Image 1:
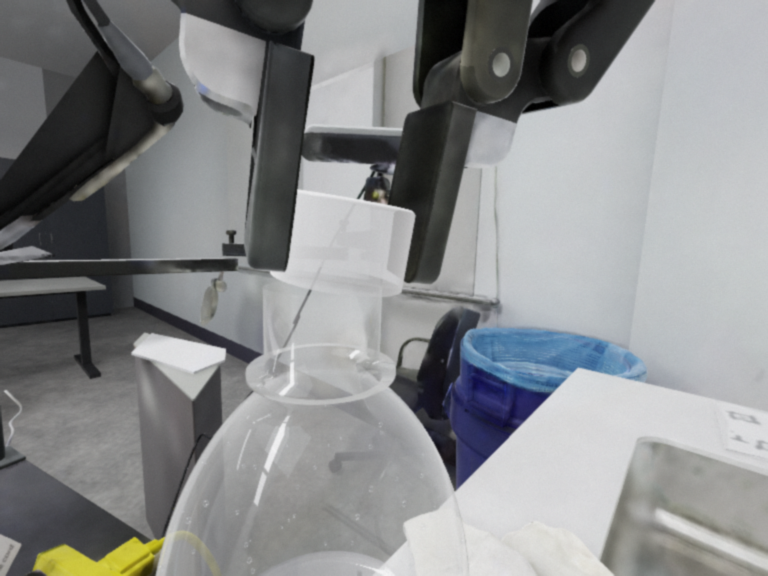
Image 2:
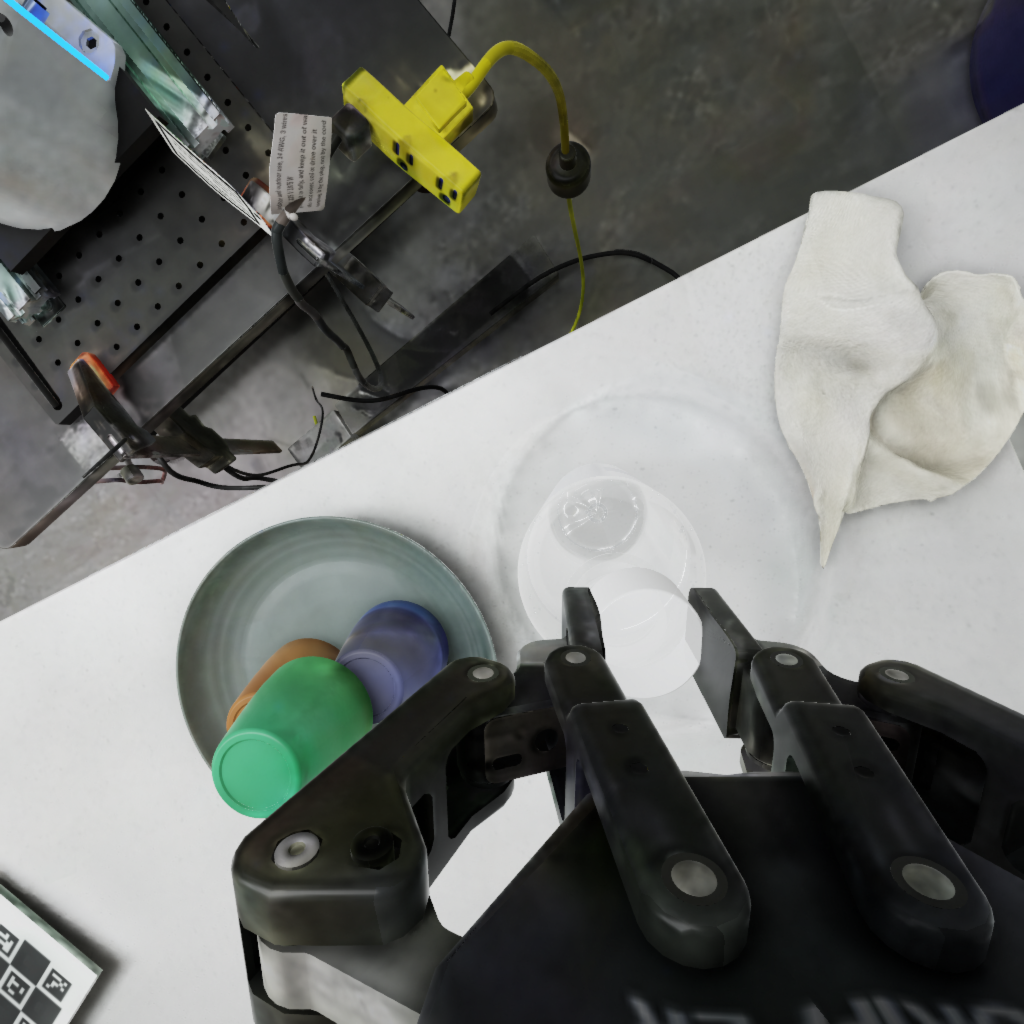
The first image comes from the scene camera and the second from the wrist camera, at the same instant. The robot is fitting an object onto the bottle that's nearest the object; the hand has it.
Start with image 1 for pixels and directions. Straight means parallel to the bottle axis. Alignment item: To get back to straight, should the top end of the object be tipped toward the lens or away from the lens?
The top end should be tipped 4.2° away from the lens.
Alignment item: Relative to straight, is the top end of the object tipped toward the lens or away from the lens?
The top end is tipped 4.2° toward the lens.
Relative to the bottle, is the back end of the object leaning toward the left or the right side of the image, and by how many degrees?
Toward the right side, 7.3 degrees
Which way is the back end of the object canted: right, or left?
It's canted right.
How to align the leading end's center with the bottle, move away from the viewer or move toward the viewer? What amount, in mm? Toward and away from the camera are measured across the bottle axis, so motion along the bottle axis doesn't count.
2.5 mm toward
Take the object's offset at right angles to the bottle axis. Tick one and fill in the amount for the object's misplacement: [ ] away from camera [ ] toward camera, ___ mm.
Away from camera, 2.5 mm
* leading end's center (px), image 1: (337, 279)
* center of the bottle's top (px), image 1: (323, 362)
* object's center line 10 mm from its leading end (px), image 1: (344, 235)
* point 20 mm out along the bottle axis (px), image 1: (324, 275)
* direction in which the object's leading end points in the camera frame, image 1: [-0.17, 0.97, 0.19]
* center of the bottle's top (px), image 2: (616, 606)
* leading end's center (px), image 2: (633, 618)
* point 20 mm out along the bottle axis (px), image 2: (620, 625)
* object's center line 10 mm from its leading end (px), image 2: (640, 633)
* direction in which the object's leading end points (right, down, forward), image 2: [0.01, -0.21, 0.98]
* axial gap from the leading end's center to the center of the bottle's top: 18.8 mm
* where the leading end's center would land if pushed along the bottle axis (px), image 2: (628, 601)
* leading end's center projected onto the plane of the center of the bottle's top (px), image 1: (336, 358)
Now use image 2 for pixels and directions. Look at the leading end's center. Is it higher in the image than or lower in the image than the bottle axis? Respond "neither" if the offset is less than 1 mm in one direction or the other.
higher
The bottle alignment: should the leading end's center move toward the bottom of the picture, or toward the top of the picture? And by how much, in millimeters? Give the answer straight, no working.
1.7 mm down
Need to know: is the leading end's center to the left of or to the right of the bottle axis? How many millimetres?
3.6 mm right
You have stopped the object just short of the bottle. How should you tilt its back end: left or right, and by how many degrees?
Left, 6.0°
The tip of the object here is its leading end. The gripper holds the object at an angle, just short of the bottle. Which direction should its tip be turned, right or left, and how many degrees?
Right, 6.0 degrees
